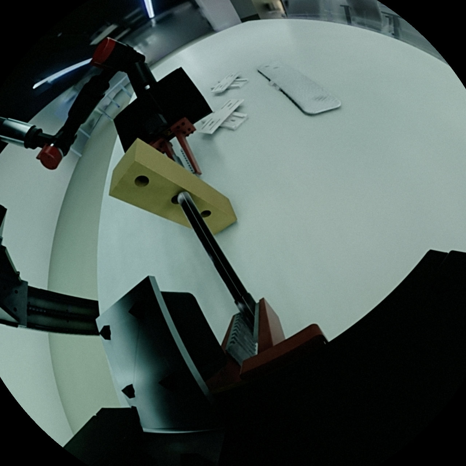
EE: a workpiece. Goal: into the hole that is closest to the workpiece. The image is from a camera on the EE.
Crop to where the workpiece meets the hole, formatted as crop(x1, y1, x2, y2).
crop(130, 150, 230, 250)
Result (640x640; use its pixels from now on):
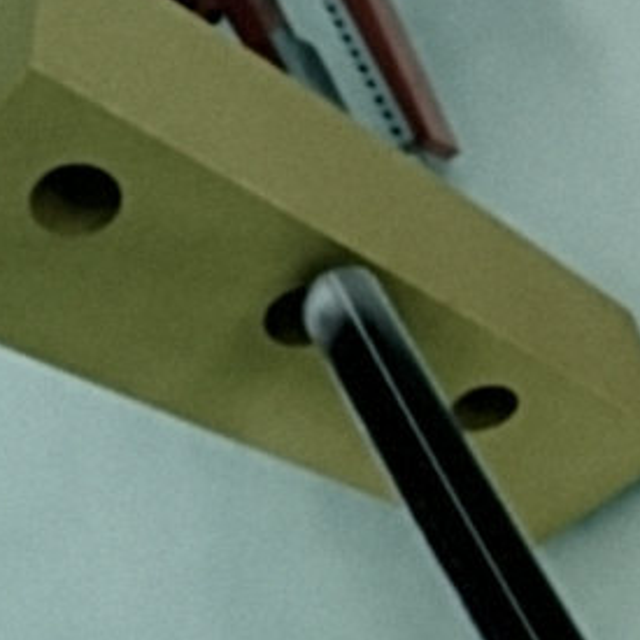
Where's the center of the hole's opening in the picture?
(304, 317)
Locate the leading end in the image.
(333, 290)
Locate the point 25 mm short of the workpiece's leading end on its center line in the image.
(410, 428)
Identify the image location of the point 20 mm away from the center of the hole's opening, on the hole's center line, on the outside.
(326, 427)
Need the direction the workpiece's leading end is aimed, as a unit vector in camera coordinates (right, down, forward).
[-0.51, -0.78, 0.35]
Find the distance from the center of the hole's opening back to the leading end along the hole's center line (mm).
3.6
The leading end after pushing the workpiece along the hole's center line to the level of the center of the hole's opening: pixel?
(329, 272)
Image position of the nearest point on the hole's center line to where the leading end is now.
(308, 336)
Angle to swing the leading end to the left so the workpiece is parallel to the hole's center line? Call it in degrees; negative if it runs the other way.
-13.1
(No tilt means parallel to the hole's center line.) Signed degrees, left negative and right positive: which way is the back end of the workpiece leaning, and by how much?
+13.1°
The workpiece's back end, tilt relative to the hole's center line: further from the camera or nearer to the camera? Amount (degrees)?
4.1 degrees further
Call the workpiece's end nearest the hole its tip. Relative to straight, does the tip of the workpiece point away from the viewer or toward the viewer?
toward
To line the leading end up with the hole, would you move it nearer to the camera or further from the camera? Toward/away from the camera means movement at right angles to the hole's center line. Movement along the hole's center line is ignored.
further
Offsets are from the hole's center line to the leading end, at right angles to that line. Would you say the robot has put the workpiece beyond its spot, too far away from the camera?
No
